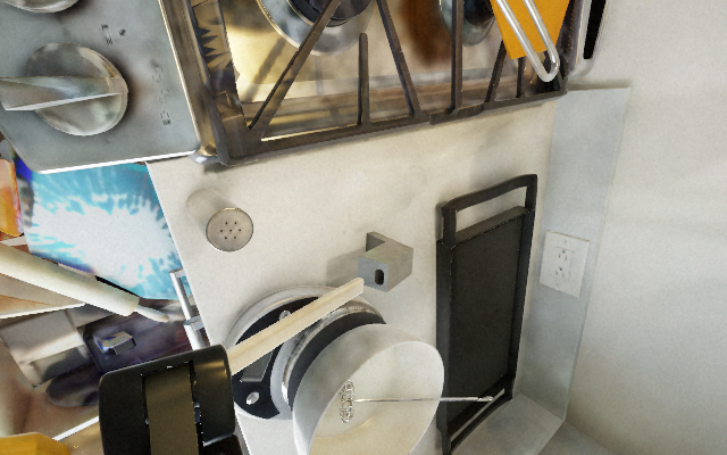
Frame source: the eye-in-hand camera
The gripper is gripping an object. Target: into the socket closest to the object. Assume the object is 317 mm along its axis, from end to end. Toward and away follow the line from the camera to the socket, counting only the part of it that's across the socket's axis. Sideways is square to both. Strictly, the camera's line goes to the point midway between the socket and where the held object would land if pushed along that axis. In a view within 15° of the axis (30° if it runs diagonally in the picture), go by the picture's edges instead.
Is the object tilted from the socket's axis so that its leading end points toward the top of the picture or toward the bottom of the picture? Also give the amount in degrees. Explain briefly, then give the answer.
Leading end at (361, 284)
50 mm back along its center line: (326, 304)
If it were straight, that would be at (326, 305)
The difference has a component of 1.8 px toward the top of the picture
At about 1.25 px/mm, that's 1.8 / 1.25 = 1.4 mm
Its rear end leans asin(1.4 / 50) = 2° that way, so its leading end points toward the bottom of the picture
Final answer: Down, 2°
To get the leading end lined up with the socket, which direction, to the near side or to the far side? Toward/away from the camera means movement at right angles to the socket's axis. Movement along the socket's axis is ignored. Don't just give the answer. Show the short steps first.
Leading end at (361, 284), socket at (379, 277)
Gap along the axis ≈ 20.9 mm
Pushed straight in, it lands at (373, 276)
Its miss has a component of 5.1 px to the far side
Scale that way ≈ 0.81 px/mm
Offset = 5.1 / 0.81 = 6.3 mm
Final answer: Near side
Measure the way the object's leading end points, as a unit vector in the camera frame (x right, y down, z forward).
[0.56, -0.18, 0.81]
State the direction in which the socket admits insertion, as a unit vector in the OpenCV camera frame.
[0.55, -0.21, 0.81]
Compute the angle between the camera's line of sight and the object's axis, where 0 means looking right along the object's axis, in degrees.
40°
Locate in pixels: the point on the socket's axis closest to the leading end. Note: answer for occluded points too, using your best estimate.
(367, 284)
